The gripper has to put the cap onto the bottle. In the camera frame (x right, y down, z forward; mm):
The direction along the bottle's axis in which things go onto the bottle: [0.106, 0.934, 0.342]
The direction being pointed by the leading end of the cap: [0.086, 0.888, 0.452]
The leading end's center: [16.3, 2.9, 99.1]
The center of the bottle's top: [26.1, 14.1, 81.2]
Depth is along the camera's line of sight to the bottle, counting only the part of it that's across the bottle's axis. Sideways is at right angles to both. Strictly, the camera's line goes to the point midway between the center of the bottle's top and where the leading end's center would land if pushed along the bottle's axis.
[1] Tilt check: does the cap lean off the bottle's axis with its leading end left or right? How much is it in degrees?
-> Left, 2°
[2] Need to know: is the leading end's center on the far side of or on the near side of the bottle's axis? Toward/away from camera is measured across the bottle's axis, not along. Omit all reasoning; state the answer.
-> Far side
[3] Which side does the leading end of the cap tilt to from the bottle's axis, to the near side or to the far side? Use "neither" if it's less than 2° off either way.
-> Far side
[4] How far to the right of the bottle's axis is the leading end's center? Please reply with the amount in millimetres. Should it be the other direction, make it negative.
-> -13.3
